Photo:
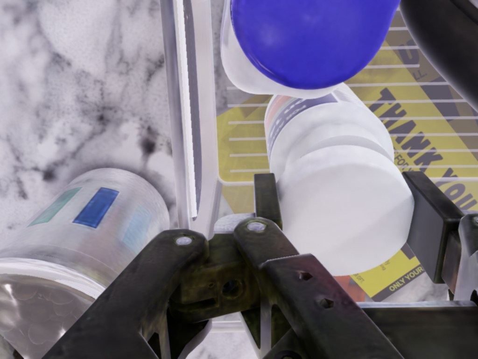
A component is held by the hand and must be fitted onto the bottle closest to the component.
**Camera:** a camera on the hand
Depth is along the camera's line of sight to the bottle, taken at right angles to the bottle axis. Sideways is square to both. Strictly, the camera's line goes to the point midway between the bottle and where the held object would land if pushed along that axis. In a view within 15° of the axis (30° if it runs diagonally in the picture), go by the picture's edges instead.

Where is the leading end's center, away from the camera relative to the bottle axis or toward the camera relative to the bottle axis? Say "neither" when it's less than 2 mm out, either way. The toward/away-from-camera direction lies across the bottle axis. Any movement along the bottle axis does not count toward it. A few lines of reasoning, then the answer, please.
Leading end at [337, 204], bottle at [343, 187]
Gap along the axis ≈ 16.1 mm
Pushed straight on, it lands at [330, 185]
Its miss has a component of 6.3 px toward the camera
Scale that way ≈ 2.4 px/mm
Offset = 6.3 / 2.4 = 2.6 mm
Answer: toward

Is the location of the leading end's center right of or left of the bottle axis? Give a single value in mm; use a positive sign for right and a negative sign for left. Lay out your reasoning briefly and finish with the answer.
Leading end at [337, 204], bottle at [343, 187]
Gap along the axis ≈ 16.1 mm
Pushed straight on, it lands at [330, 185]
Its miss has a component of 11.1 px left
Scale that way ≈ 2.71 px/mm
Offset = 11.1 / 2.71 = 4.1 mm
Answer: -4.1

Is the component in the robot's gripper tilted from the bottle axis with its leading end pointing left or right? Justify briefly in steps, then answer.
Leading end at [337, 204]
10 mm back along its center line: [342, 222]
If it were straight, that would be at [343, 218]
The difference has a component of 1.7 px left
At about 3.12 px/mm, that's 1.7 / 3.12 = 0.5 mm
Its tail end leans asin(0.5 / 10) = 3° that way, so its leading end points right
Answer: right

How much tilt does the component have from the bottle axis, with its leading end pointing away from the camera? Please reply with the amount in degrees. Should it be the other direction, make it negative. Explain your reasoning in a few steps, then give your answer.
Leading end at [337, 204]
10 mm back along its center line: [342, 222]
If it were straight, that would be at [343, 218]
The difference has a component of 3.5 px away from the camera
At about 2.69 px/mm, that's 3.5 / 2.69 = 1.3 mm
Its tail end leans asin(1.3 / 10) = 7° that way, so its leading end points toward the camera
Answer: -7

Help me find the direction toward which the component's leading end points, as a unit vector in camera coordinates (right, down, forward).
[0.01, -0.53, 0.85]
